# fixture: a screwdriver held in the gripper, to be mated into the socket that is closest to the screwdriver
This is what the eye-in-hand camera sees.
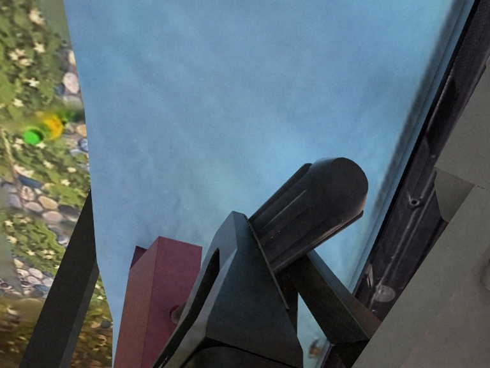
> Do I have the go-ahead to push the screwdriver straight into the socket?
Not yet. Move the screwdriver 1.5 mm right and 2.5 mm up in the image. Then push it straight in.
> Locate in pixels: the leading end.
(176, 318)
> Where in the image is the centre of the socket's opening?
(178, 314)
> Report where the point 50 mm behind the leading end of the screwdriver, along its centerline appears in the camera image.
(223, 279)
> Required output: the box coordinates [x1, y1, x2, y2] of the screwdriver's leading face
[169, 311, 183, 325]
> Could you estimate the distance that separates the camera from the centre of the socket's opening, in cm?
24.4 cm
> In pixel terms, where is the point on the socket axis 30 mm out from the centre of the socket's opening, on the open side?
(205, 294)
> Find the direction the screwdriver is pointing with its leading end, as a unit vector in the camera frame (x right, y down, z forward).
[-0.45, 0.48, 0.75]
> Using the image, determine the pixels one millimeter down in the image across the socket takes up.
2.2
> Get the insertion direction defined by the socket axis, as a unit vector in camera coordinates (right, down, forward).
[-0.46, 0.46, 0.76]
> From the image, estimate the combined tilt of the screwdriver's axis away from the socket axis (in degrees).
1 degree
